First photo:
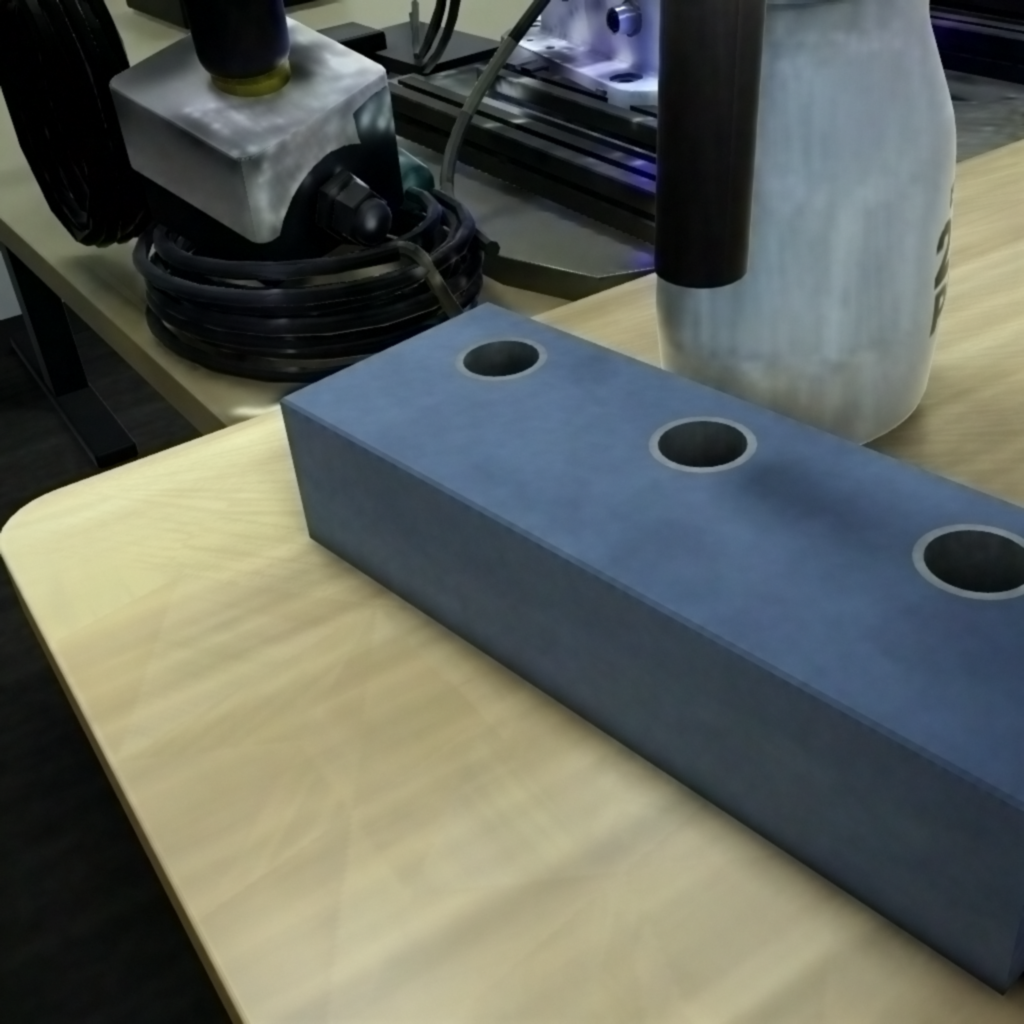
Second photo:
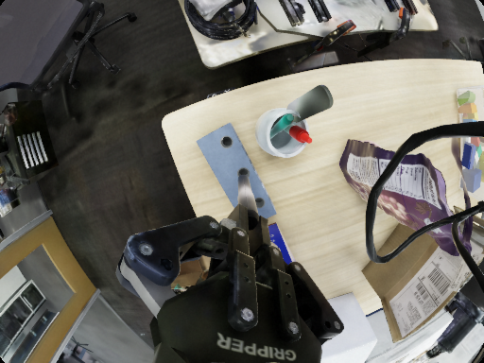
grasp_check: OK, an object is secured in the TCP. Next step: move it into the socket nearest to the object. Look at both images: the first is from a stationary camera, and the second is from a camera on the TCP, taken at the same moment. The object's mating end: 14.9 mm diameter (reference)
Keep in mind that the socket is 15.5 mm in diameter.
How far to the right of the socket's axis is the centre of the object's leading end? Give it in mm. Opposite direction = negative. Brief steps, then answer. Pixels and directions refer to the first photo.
Leading end at (700, 271), socket at (702, 443)
Gap along the axis ≈ 32.4 mm
Pushed straight in, it lands at (701, 443)
Its miss has a component of 1.3 px to the left
Scale that way ≈ 5.77 px/mm
Offset = 1.3 / 5.77 = 0.2 mm
Final answer: -0.2
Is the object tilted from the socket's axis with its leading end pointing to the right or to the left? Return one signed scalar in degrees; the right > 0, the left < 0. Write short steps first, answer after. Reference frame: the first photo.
Leading end at (700, 271)
30 mm back along its center line: (709, 80)
If it were straight, that would be at (700, 81)
The difference has a component of 9.2 px to the right
At about 6.89 px/mm, that's 9.2 / 6.89 = 1.3 mm
Its back end leans asin(1.3 / 30) = 2° that way, so its leading end points to the left
Final answer: -2
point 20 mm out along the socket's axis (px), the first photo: (702, 340)
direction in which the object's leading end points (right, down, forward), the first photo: [0.04, 0.83, 0.56]
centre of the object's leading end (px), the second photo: (243, 179)
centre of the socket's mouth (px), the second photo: (243, 173)
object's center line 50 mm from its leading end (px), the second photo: (245, 192)
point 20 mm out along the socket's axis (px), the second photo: (243, 177)
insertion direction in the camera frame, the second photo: [0.01, -0.29, 0.96]
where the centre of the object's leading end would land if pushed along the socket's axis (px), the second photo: (243, 173)
